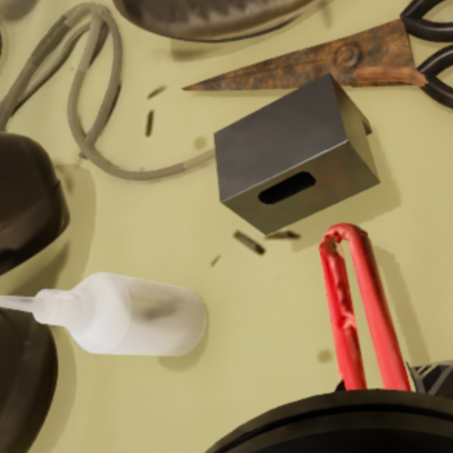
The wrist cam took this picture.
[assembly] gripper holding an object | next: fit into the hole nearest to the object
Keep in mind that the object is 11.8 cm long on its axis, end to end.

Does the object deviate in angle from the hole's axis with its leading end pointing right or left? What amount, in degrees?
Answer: right, 1°
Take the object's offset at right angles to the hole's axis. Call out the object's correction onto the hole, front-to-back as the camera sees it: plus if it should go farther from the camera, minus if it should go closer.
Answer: -14 mm
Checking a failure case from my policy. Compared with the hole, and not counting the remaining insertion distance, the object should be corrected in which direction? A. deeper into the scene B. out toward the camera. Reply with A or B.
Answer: B
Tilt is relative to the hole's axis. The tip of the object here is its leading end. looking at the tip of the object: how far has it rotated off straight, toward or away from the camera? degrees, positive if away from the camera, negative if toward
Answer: -4°
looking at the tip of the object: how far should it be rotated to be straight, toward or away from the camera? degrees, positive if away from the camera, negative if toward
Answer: +4°
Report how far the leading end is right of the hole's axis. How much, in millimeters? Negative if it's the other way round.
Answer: 18
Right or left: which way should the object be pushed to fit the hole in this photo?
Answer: It should be pushed to the left.
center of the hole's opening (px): (285, 188)
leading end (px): (338, 224)
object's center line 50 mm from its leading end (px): (362, 339)
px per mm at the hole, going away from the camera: 1.6
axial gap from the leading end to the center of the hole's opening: 12 mm
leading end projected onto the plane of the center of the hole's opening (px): (333, 201)
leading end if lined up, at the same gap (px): (290, 213)
